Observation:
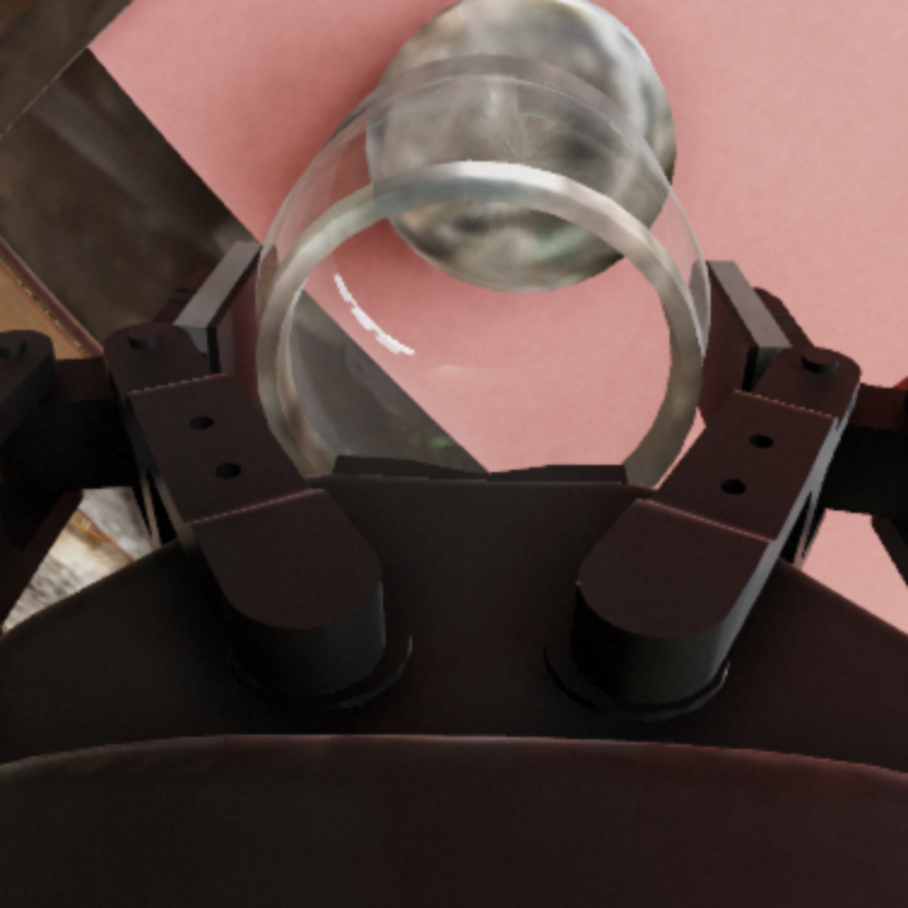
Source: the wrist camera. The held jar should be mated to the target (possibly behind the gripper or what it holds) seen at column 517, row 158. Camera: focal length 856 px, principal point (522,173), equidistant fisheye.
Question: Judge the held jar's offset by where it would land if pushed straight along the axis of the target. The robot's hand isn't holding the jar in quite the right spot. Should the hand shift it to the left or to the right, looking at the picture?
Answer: It should shift it to the right.
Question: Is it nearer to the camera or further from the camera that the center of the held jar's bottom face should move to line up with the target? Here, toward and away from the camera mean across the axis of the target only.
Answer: Nearer
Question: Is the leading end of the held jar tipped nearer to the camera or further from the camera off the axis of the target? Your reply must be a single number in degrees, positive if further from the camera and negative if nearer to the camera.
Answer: +1
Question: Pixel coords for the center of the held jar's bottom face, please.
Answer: (487,229)
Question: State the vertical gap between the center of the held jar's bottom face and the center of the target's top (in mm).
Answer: 10.2
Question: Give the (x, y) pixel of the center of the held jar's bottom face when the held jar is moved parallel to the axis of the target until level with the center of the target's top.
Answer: (491,212)
